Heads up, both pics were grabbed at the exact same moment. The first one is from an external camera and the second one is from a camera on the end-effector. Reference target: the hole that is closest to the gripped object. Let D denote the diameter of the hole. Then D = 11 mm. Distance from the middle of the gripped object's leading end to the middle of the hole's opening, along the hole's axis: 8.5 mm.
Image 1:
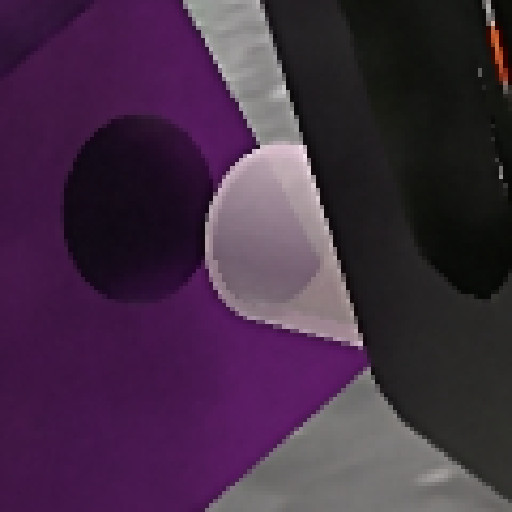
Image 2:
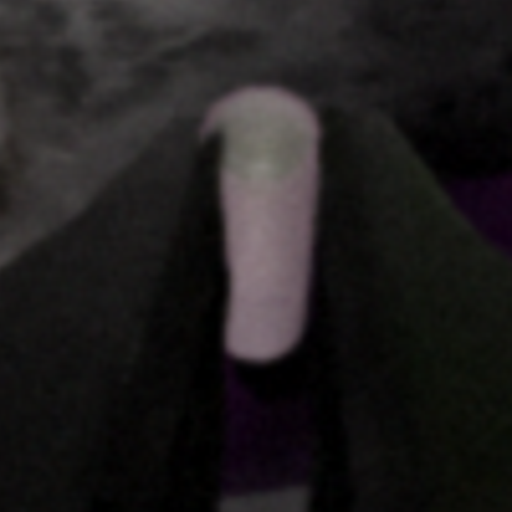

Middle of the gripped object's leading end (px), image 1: (272, 231)
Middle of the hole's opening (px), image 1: (139, 209)
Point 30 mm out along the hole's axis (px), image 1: (463, 228)
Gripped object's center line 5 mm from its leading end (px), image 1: (329, 244)
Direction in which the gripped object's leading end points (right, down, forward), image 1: [-0.67, -0.12, 0.73]
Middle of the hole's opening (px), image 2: (278, 354)
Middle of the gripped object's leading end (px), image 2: (257, 317)
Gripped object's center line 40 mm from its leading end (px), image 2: (261, 142)
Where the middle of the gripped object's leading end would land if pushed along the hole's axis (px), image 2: (256, 335)
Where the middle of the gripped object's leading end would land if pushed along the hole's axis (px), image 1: (183, 225)
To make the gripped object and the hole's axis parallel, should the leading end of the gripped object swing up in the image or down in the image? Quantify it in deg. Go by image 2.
Up, 7 deg
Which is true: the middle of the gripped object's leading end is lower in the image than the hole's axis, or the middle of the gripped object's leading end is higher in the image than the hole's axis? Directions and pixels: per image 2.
Higher
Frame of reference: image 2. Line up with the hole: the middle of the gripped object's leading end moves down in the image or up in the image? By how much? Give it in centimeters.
Down, 0.23 cm
